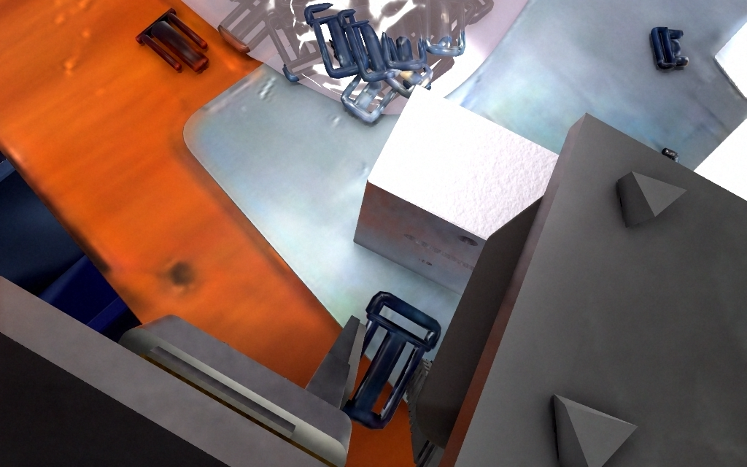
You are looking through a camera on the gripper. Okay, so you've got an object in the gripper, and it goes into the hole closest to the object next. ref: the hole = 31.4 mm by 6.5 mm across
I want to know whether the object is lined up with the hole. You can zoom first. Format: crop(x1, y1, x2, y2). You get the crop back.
crop(270, 180, 540, 450)
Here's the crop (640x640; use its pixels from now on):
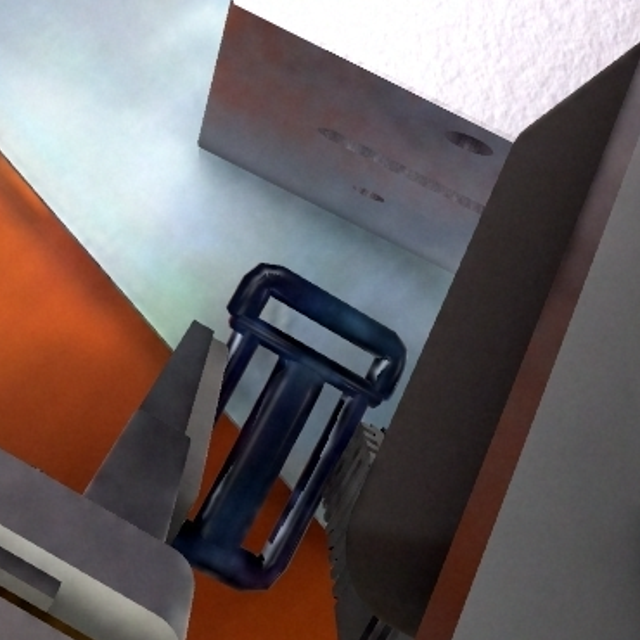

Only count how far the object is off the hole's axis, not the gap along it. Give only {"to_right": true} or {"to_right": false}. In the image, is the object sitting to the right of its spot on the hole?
{"to_right": false}

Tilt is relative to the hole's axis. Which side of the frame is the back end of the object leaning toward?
Left

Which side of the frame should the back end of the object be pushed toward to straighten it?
Right

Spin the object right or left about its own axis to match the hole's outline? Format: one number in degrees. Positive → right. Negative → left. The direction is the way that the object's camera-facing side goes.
-11

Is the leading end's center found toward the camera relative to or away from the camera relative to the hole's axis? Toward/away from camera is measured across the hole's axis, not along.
away

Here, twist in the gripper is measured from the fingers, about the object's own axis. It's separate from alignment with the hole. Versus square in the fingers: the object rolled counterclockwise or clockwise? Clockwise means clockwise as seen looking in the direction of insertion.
clockwise

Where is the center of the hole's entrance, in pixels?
[408, 173]

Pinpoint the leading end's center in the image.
[338, 299]

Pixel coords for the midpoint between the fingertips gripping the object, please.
[278, 416]

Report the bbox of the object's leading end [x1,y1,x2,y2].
[265, 255, 410, 340]

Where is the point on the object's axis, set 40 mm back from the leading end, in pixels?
[209, 544]

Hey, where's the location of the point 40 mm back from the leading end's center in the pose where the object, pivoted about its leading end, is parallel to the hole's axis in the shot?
[222, 551]

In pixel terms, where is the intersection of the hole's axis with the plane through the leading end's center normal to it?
[349, 303]

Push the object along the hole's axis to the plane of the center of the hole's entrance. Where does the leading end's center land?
[396, 171]
